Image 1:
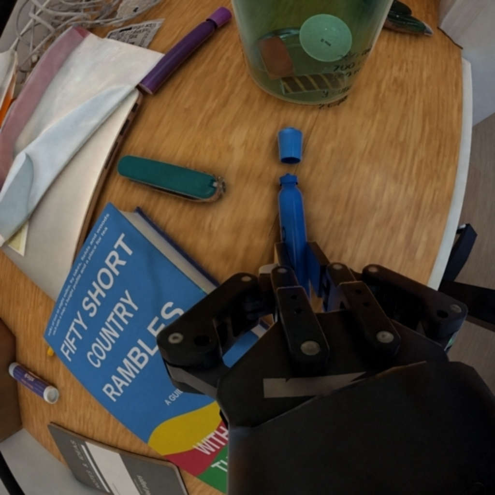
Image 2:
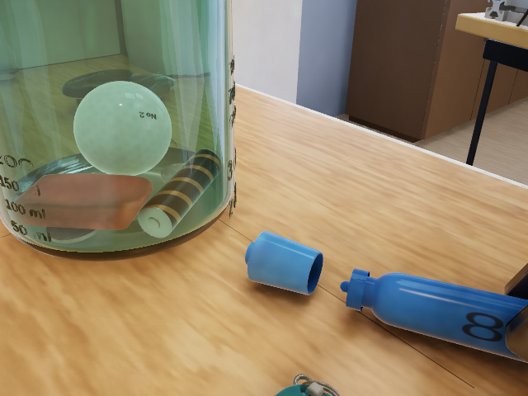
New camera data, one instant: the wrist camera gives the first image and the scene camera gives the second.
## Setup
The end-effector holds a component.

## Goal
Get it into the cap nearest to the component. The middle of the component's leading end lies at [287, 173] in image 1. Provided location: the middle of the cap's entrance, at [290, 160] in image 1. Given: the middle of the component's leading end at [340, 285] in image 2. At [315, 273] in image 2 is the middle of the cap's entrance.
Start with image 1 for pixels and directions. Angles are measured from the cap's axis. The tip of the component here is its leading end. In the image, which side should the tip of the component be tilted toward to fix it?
Right

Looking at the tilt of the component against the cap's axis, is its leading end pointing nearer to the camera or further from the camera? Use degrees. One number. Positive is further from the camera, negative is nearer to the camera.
0

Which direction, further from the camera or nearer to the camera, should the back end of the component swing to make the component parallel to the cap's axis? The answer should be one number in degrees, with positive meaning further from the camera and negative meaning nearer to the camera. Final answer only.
0
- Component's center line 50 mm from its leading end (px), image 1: [294, 244]
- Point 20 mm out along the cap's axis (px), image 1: [290, 187]
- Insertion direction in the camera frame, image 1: [0.03, -1.00, 0.00]
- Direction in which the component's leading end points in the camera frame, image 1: [-0.07, -1.00, 0.02]
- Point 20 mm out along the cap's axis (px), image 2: [373, 291]
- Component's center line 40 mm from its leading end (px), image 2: [470, 316]
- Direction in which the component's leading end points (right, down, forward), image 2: [-0.93, -0.18, 0.31]
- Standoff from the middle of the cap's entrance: 9.5 mm
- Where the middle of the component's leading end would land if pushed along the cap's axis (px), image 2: [312, 276]
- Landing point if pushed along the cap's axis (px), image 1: [287, 160]

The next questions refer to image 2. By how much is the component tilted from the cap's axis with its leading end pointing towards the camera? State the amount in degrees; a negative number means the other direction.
4

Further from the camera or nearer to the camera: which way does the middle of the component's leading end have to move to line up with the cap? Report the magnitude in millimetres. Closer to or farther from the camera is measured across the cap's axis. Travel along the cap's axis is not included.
Further, 1.7 mm

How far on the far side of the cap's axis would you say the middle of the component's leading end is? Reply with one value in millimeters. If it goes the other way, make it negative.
-1.7
